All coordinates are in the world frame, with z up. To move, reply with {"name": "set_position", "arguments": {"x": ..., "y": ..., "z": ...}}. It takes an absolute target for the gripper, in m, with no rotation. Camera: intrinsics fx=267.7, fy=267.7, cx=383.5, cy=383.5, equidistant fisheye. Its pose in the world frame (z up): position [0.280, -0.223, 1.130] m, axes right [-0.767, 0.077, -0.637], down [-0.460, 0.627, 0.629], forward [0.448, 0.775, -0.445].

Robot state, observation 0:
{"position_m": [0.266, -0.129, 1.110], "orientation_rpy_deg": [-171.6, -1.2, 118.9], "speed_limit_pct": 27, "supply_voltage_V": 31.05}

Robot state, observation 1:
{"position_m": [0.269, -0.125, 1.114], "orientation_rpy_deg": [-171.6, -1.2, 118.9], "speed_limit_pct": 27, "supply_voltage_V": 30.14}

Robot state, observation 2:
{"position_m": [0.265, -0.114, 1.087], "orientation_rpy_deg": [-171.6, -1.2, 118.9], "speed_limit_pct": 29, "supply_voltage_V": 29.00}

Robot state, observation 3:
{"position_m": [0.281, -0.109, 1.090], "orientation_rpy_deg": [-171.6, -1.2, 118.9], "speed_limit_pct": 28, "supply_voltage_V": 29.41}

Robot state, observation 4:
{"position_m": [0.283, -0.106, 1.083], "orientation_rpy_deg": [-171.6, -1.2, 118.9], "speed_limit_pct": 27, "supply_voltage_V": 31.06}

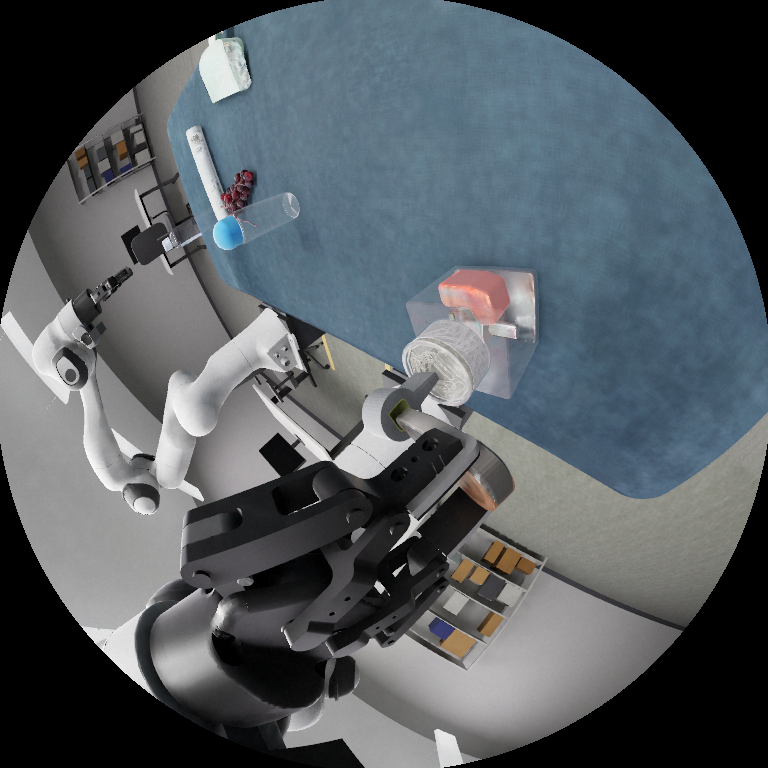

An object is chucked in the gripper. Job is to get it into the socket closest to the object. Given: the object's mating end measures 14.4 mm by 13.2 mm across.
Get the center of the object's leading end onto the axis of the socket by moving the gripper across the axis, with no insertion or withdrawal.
{"name": "set_position", "arguments": {"x": 0.282, "y": -0.104, "z": 1.082}}

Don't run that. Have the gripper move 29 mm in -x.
{"name": "set_position", "arguments": {"x": 0.254, "y": -0.106, "z": 1.083}}

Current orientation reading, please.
[-171.6, -1.2, 118.9]
